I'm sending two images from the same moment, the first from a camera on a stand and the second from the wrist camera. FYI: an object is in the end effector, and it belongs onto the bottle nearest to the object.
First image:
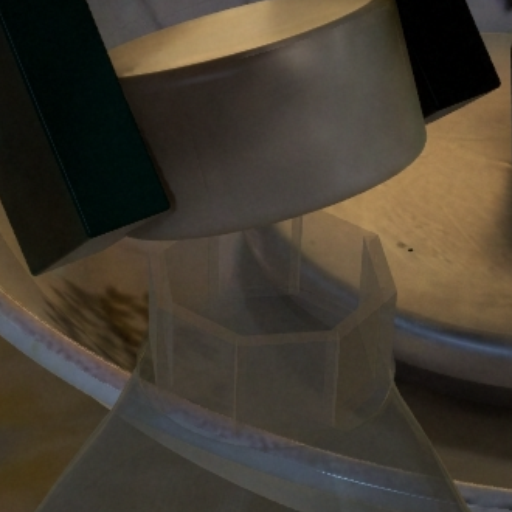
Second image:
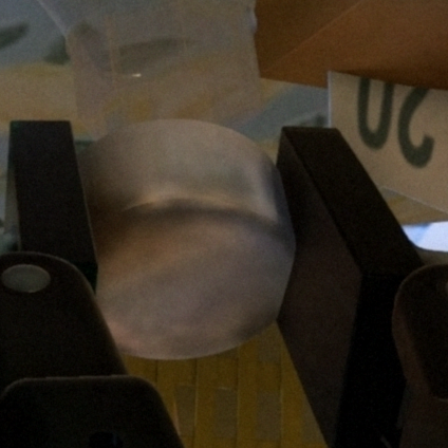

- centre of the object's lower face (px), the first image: [269, 186]
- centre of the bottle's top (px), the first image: [270, 269]
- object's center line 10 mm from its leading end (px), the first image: [238, 75]
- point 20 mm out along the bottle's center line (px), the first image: [277, 77]
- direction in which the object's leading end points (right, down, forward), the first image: [0.26, 0.93, 0.26]
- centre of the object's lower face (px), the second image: [165, 201]
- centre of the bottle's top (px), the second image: [171, 114]
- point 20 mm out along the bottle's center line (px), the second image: [192, 267]
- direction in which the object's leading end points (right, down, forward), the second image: [0.05, -0.68, 0.74]
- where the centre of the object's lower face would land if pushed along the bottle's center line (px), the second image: [154, 121]
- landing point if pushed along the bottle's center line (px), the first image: [265, 286]
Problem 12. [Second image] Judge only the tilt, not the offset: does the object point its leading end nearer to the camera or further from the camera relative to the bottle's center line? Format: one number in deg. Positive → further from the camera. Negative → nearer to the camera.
26
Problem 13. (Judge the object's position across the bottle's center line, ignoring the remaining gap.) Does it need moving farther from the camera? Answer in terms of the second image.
No.
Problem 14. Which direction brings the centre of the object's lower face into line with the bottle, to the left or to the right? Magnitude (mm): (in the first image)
right, 0.4 mm
